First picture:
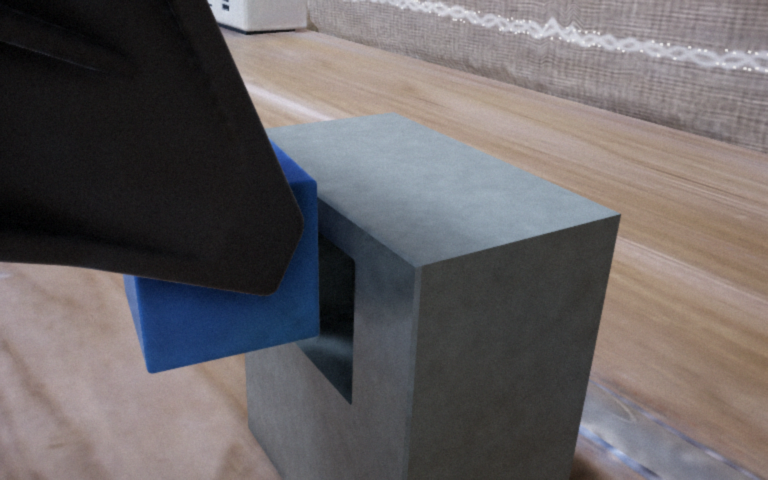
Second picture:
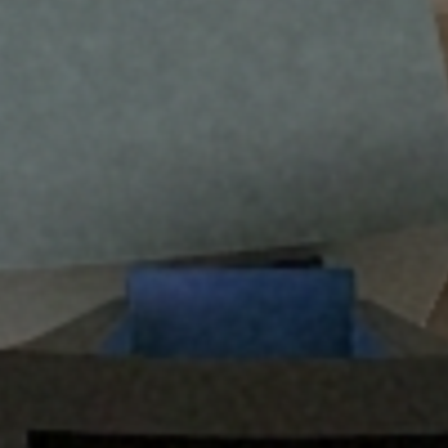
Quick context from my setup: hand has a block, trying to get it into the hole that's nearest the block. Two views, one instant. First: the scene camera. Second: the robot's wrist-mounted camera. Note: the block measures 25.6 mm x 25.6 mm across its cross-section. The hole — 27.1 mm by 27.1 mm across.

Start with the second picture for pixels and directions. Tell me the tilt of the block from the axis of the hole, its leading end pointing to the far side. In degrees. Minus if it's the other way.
0
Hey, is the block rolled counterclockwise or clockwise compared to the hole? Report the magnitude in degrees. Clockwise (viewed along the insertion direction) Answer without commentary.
1° counterclockwise
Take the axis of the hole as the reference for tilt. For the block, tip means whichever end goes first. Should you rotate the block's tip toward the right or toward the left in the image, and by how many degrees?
Toward the left, 7°
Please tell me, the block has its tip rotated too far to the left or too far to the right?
Too far to the right.
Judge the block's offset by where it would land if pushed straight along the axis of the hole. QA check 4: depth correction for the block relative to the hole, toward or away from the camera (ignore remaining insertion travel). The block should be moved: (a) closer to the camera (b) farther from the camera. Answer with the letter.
b
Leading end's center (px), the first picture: [292, 230]
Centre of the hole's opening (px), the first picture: [314, 299]
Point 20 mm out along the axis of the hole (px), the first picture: [201, 329]
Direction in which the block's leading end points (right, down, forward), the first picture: [0.91, -0.16, 0.39]
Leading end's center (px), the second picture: [242, 295]
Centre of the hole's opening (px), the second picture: [235, 294]
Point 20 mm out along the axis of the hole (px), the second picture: [255, 438]
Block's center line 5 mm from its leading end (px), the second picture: [242, 334]
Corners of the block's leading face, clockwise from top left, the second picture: [127, 264], [355, 265], [342, 319], [144, 318]
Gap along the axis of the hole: 4.1 mm
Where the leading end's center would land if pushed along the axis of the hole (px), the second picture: [238, 264]
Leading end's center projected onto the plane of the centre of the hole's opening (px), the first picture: [315, 225]
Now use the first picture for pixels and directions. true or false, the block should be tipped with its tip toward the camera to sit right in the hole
false
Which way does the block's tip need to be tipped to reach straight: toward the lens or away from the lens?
Away from the lens, by 6°.
